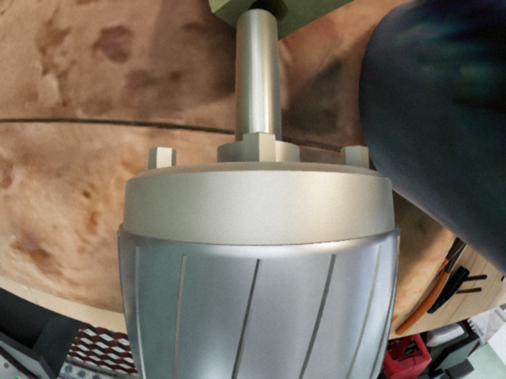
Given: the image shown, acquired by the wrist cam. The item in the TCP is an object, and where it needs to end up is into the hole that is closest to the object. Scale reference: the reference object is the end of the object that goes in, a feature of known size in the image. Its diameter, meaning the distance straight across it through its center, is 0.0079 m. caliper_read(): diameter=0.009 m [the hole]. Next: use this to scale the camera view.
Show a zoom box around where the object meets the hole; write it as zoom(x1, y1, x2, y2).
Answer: zoom(130, 0, 350, 220)
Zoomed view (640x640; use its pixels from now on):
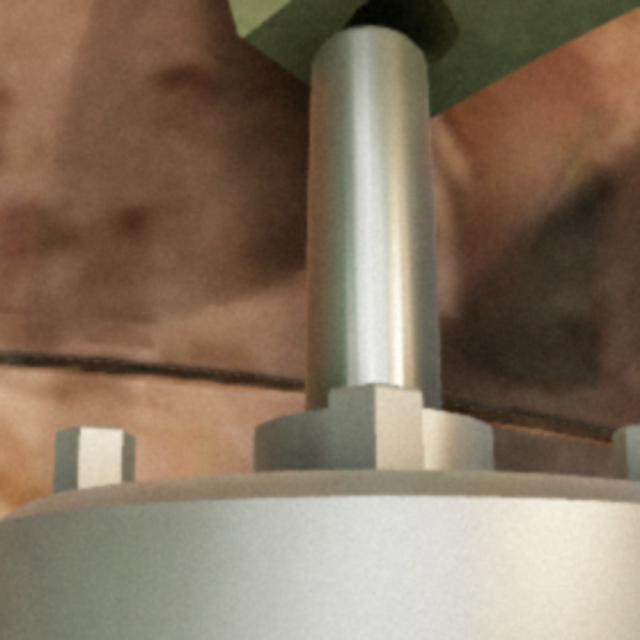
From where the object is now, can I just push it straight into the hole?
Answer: Not yet. Swing the object's rear end 16° right and 4° to the near side, pivoting on its leading end. Shift the object 0.0028 m right and 0.0015 m to the far side. Then guide it straight in.
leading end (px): (369, 56)
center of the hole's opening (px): (401, 35)
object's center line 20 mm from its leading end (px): (372, 306)
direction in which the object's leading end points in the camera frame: [0.00, -1.00, 0.04]
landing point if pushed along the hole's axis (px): (359, 35)
